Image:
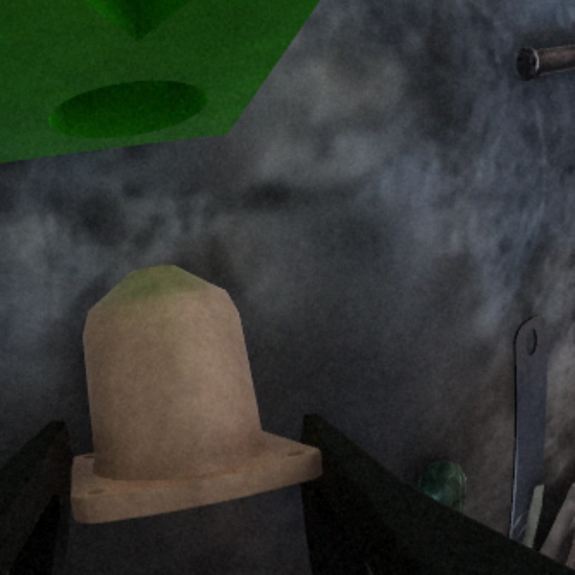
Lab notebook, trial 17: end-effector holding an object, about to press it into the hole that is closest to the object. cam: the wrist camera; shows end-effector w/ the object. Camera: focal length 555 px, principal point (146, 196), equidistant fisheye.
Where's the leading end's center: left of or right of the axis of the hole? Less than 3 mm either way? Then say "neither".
neither

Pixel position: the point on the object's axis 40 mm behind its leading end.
(182, 469)

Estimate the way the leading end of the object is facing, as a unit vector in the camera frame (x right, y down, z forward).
[-0.14, -0.95, 0.27]

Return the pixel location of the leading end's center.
(152, 270)

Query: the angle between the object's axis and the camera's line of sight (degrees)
82°

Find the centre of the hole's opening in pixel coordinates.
(128, 112)

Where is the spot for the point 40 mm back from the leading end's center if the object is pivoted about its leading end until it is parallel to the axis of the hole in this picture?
(182, 464)

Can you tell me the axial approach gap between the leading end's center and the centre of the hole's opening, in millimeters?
32.0 mm

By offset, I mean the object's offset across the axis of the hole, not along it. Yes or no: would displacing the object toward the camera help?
Yes

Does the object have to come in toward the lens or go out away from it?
in

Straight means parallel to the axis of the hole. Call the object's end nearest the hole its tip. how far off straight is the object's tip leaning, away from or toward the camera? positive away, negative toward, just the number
+6°

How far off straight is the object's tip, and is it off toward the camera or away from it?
6°, away from the camera

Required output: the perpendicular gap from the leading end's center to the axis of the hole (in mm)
2.8 mm
